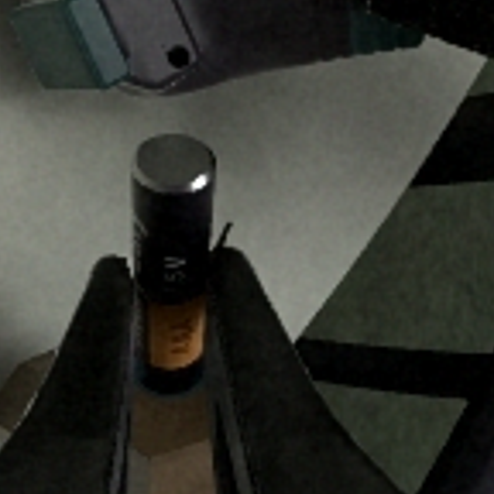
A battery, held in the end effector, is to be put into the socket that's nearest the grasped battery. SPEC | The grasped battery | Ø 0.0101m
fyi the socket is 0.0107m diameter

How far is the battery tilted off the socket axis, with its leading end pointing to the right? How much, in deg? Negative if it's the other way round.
+0.6

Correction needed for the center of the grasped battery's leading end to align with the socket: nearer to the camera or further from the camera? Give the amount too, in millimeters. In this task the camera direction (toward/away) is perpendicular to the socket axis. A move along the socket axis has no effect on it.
1.6 mm nearer

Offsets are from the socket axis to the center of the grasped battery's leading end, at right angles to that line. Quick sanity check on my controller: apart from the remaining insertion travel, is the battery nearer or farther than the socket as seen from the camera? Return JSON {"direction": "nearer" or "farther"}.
{"direction": "farther"}

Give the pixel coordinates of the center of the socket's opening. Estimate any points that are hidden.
(169, 365)

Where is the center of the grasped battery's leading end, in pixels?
(169, 353)

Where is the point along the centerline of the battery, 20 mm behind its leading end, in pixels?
(170, 280)

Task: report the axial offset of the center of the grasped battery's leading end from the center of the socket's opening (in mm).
1.4

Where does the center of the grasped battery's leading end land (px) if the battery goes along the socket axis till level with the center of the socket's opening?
(168, 357)
